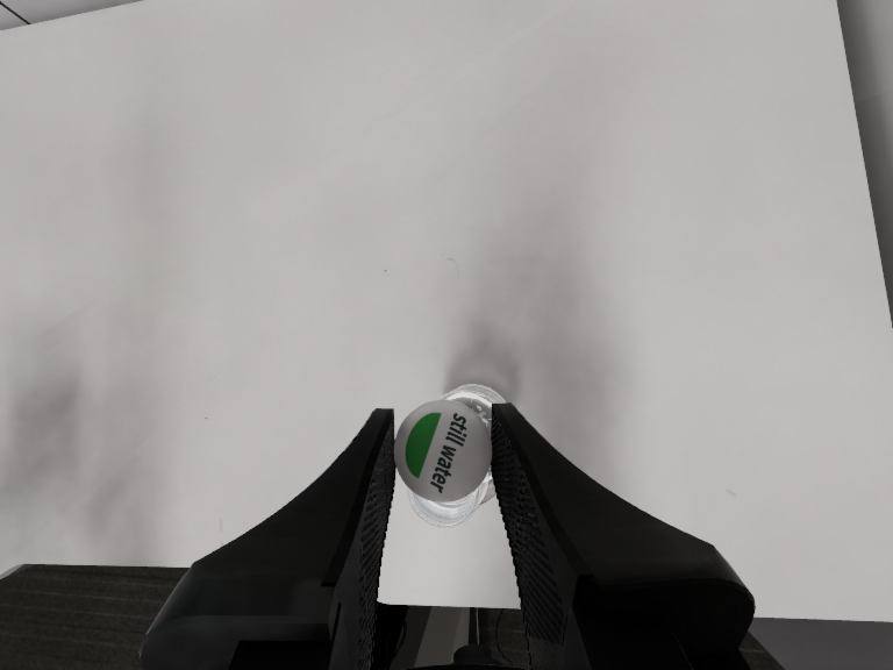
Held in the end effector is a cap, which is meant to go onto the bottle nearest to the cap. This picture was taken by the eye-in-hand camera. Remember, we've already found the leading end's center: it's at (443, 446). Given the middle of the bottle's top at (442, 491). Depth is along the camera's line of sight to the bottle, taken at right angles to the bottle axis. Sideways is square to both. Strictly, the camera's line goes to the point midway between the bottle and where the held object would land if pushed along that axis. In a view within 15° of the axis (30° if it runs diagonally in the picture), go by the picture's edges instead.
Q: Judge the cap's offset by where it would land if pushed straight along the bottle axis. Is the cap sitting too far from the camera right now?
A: No

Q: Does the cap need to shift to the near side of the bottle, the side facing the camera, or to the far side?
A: far

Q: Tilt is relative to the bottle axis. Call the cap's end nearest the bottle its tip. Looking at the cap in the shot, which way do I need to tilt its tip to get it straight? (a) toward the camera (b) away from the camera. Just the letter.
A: a

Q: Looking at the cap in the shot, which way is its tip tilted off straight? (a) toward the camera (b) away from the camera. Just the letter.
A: b

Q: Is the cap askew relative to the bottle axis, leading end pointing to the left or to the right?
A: left
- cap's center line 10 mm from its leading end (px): (443, 449)
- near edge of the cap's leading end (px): (465, 405)
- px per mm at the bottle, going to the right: 2.9
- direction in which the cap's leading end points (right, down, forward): [-0.01, 0.18, 0.98]
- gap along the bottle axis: 6.5 mm
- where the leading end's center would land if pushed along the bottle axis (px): (445, 442)
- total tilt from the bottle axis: 10 degrees
